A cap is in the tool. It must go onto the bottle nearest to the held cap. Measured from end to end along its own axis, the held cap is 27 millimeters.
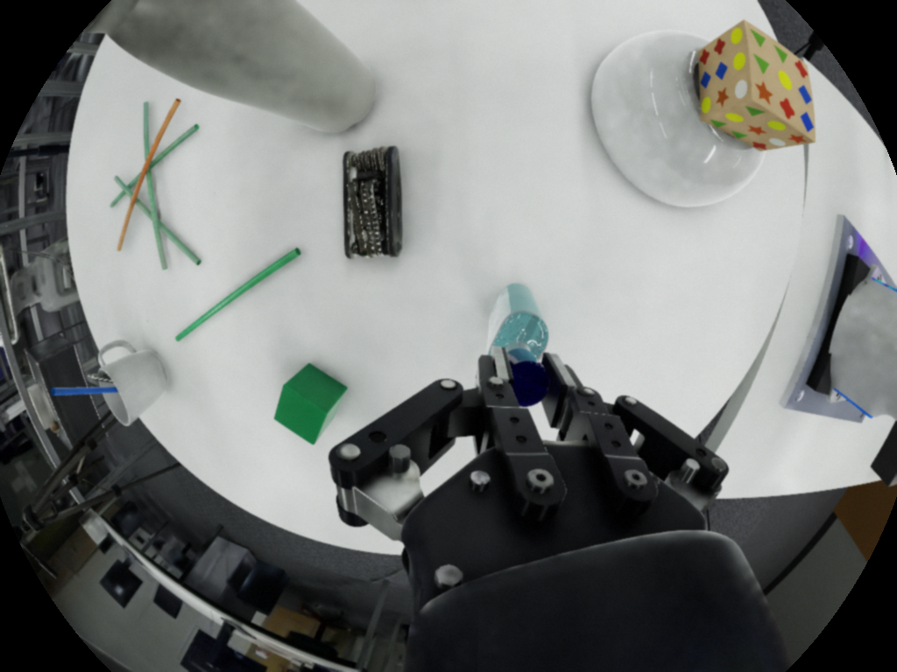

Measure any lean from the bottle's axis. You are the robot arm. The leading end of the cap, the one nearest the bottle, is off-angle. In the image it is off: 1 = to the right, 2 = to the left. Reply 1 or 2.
2

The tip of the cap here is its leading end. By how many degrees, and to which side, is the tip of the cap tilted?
6° to the left

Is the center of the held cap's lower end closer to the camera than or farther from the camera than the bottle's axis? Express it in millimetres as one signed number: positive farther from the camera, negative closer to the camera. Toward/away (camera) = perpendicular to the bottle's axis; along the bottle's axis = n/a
2

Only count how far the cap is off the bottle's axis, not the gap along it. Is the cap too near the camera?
No

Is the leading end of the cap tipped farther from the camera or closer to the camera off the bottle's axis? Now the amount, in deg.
farther, 8°

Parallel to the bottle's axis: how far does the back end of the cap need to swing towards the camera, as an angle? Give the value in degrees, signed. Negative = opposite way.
-8
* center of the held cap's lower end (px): [518, 367]
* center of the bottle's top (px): [517, 353]
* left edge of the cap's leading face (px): [498, 371]
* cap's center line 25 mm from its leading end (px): [525, 383]
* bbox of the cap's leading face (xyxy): [498, 348, 538, 387]
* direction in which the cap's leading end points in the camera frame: [0.07, -0.20, 0.98]
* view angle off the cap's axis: 19°
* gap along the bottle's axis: 15 mm
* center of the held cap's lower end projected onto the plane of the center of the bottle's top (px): [517, 356]
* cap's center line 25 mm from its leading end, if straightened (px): [521, 390]
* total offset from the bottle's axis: 2 mm
